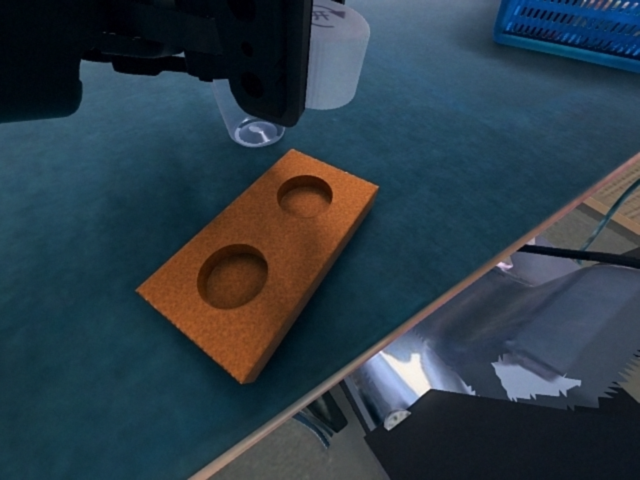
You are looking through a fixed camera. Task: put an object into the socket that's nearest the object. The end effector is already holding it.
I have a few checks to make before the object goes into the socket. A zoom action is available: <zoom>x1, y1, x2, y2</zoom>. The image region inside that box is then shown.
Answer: <zoom>180, 0, 520, 340</zoom>
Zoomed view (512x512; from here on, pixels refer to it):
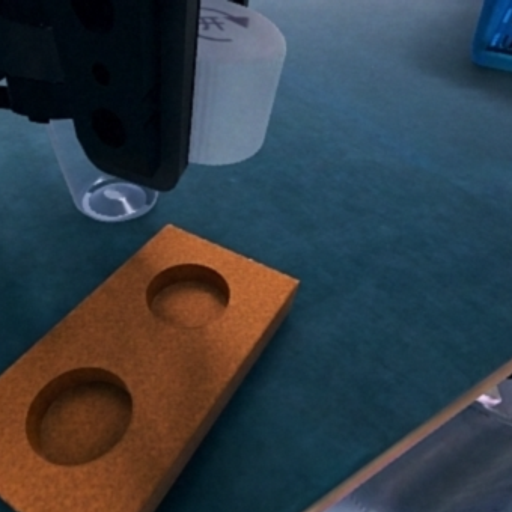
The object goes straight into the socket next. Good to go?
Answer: Not yet. Swing the object's upper end 8° left and 4° away from the camera, pivoting on its lower end. Shift the object 7.1 mm left and 7.4 mm away from the camera. Then slide it straight in.
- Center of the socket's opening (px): [187, 293]
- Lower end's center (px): [200, 125]
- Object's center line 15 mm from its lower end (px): [208, 46]
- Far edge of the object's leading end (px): [198, 92]
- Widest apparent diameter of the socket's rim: 84 px
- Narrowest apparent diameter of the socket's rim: 63 px
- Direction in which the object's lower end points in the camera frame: [-0.14, 0.46, 0.88]
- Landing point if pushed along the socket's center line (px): [205, 305]
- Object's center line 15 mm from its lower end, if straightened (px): [198, 44]
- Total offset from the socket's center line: 10.2 mm
